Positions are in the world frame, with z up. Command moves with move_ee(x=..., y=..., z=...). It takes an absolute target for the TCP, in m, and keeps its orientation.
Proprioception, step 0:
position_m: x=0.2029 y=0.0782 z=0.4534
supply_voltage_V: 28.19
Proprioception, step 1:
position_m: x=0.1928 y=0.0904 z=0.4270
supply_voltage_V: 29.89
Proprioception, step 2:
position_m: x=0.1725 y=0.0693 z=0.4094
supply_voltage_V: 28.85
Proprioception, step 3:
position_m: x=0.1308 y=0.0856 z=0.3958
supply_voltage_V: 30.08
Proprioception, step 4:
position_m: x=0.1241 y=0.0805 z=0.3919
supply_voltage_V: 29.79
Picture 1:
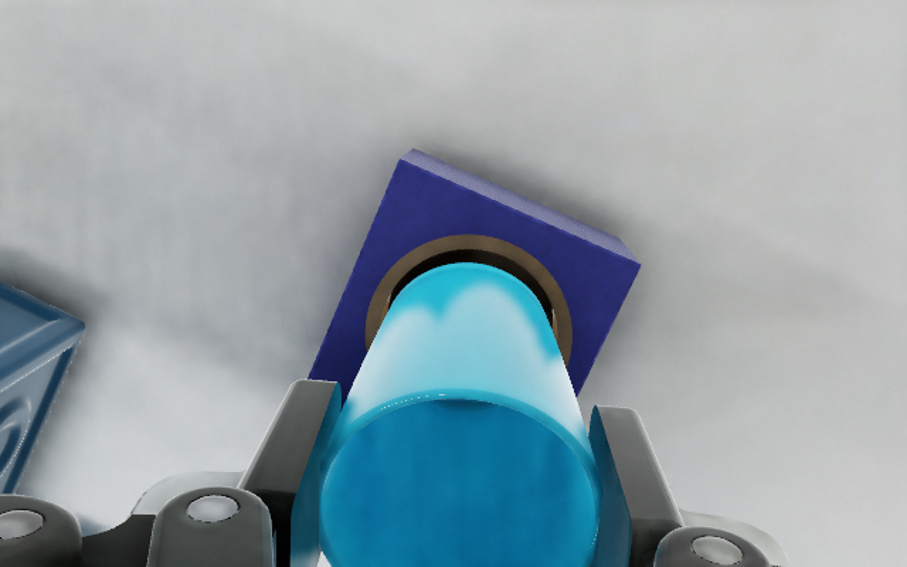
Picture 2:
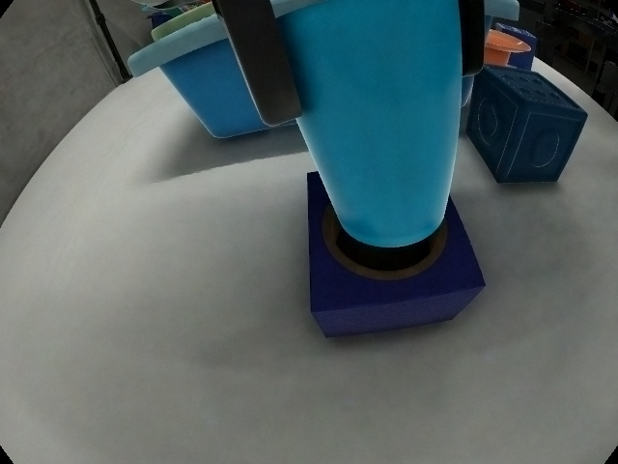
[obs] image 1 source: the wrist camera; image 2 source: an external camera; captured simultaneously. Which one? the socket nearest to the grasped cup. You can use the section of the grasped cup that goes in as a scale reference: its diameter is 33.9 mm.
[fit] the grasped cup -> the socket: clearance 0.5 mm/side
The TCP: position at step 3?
x=0.1308 y=0.0856 z=0.3958
